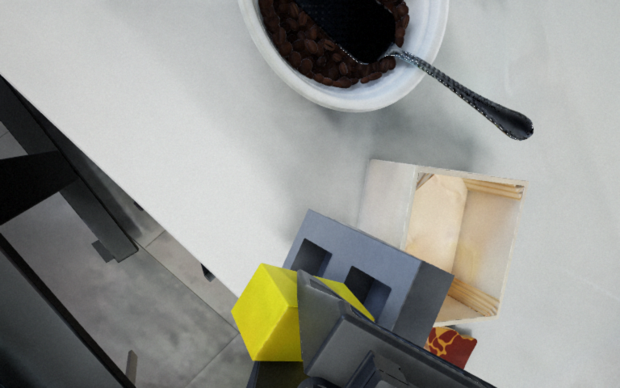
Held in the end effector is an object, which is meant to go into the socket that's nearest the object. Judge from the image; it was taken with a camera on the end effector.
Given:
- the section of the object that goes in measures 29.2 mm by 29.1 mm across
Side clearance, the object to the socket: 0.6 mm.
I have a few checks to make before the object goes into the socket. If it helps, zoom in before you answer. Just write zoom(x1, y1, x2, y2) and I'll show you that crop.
zoom(230, 168, 450, 388)
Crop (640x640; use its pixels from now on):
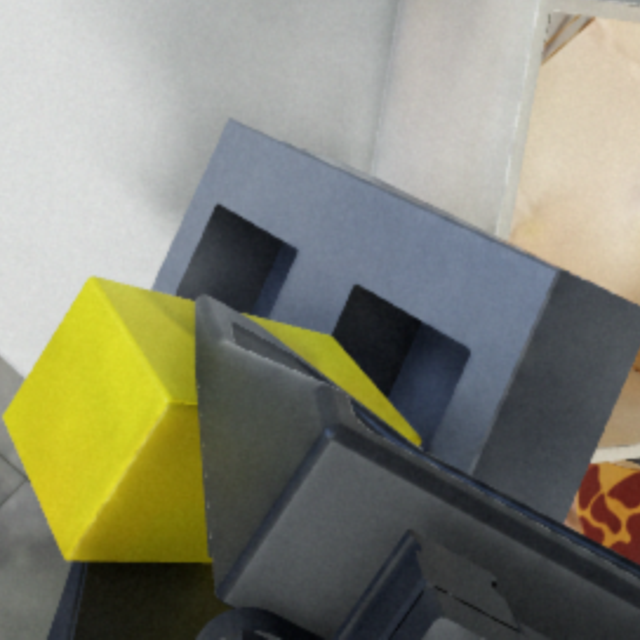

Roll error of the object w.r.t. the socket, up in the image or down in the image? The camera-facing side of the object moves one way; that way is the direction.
down

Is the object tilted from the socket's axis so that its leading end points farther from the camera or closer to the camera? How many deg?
1° closer

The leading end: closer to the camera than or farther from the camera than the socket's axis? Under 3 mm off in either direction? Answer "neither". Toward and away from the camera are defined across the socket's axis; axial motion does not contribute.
farther

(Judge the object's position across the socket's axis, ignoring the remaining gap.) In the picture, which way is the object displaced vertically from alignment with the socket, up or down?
Down

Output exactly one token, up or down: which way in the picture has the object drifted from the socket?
down

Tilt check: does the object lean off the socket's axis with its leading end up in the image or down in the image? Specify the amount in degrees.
1° up

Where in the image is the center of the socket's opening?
[377, 387]

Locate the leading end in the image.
[333, 445]

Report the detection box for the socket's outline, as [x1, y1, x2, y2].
[292, 282, 472, 507]

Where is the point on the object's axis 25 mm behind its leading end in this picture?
[241, 433]

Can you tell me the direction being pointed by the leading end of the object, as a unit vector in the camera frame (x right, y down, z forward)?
[0.70, 0.32, 0.64]

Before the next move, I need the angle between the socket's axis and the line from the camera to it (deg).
36

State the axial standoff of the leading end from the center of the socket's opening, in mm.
4.3

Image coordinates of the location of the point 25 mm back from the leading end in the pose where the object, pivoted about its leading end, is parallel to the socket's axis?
[244, 430]
